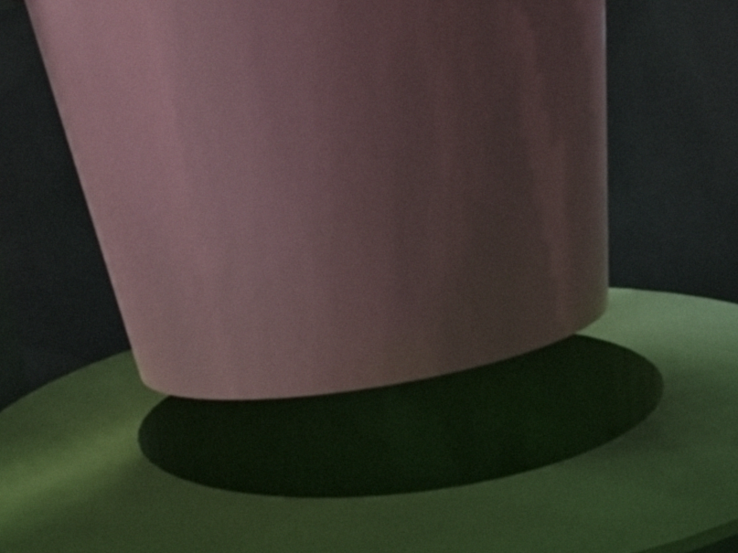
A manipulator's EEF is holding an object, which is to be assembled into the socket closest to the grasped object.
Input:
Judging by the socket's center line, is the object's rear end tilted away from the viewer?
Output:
Yes
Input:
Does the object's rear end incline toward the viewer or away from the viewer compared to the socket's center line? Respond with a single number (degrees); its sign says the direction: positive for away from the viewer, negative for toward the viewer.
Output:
4
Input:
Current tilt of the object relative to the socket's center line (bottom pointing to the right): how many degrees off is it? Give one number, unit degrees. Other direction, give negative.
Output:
3
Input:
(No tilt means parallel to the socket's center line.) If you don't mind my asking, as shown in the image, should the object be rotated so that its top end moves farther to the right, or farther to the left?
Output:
Its top end should move 3° farther to the right.
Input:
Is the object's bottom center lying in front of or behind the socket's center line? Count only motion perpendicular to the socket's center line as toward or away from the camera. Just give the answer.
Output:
In front
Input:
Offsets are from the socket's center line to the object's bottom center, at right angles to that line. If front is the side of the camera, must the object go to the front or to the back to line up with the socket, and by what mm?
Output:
To the back, 1.4 mm.
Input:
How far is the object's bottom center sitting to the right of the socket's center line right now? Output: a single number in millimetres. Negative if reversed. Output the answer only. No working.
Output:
-1.6
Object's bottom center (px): (371, 333)
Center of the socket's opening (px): (395, 397)
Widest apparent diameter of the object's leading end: 474 px
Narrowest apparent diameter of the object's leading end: 94 px
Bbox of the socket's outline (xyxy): [137, 326, 662, 497]
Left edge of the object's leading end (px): (142, 369)
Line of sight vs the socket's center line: 72 degrees
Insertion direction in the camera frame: [0.12, 0.94, 0.32]
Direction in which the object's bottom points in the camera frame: [0.17, 0.95, 0.26]
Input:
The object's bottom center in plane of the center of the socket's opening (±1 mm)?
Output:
No
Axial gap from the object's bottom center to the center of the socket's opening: 7.1 mm
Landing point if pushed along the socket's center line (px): (378, 403)
